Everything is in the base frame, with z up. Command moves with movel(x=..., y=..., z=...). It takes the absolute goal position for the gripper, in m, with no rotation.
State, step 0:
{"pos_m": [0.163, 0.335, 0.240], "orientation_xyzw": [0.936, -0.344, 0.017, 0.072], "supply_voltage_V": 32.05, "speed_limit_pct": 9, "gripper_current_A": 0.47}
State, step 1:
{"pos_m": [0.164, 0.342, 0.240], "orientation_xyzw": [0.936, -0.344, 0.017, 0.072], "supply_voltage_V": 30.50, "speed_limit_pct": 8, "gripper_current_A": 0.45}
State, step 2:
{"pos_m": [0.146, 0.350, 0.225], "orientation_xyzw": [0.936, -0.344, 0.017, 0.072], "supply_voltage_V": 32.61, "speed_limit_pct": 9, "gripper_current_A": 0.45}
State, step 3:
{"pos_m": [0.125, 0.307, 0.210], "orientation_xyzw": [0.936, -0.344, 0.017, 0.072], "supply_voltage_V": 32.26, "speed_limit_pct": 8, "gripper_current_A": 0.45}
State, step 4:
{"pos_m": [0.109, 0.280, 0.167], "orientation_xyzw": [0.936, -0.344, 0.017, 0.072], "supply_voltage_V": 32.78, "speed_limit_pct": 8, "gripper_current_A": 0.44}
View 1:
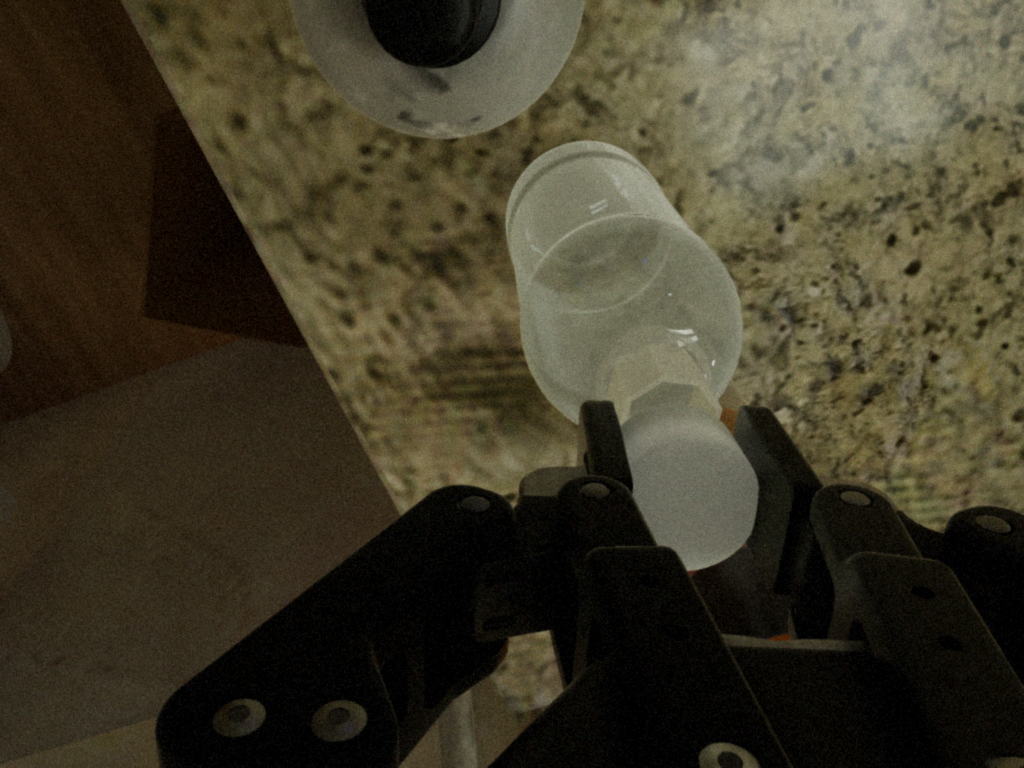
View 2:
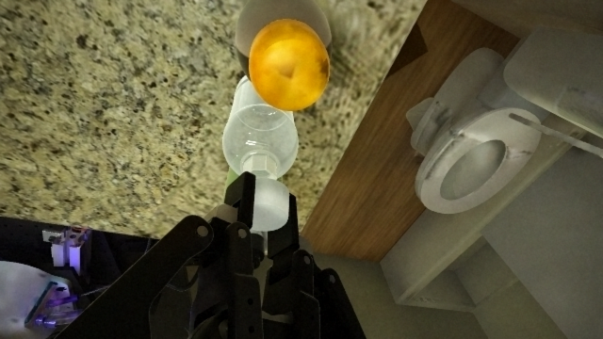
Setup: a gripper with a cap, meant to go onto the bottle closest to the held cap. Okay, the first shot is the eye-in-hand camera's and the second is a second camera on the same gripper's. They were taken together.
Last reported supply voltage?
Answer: 32.78 V
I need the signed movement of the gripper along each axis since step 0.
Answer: [-0.054, -0.055, -0.073]
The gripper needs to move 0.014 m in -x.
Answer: movel(x=0.095, y=0.280, z=0.167)
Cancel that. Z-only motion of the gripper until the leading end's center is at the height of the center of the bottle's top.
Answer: movel(x=0.109, y=0.280, z=0.154)
